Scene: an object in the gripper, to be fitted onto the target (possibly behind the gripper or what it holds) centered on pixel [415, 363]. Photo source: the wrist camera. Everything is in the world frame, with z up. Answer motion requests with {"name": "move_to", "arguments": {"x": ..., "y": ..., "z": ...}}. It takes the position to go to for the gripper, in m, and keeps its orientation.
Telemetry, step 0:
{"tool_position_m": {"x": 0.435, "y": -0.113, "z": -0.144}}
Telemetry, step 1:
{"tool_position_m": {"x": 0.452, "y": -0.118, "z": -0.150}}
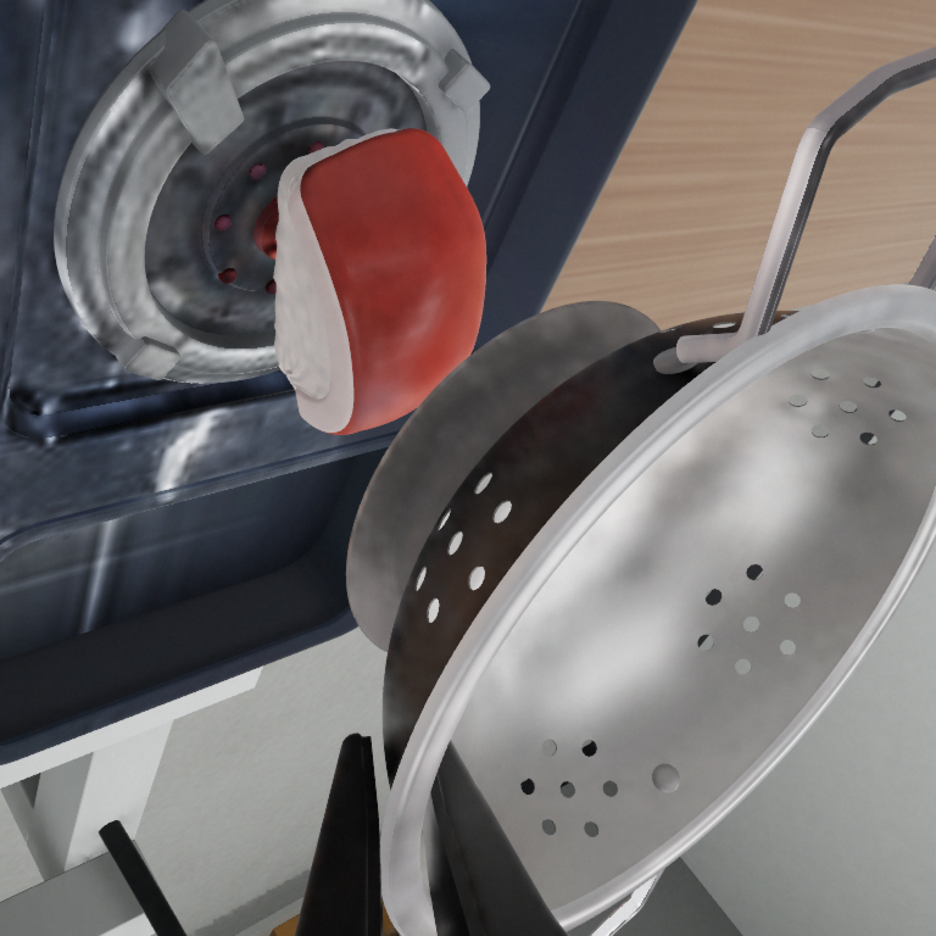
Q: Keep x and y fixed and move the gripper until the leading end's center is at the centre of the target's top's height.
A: {"name": "move_to", "arguments": {"x": 0.452, "y": -0.118, "z": -0.184}}

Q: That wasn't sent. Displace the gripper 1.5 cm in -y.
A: {"name": "move_to", "arguments": {"x": 0.452, "y": -0.133, "z": -0.150}}

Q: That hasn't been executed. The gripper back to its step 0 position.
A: {"name": "move_to", "arguments": {"x": 0.435, "y": -0.113, "z": -0.144}}
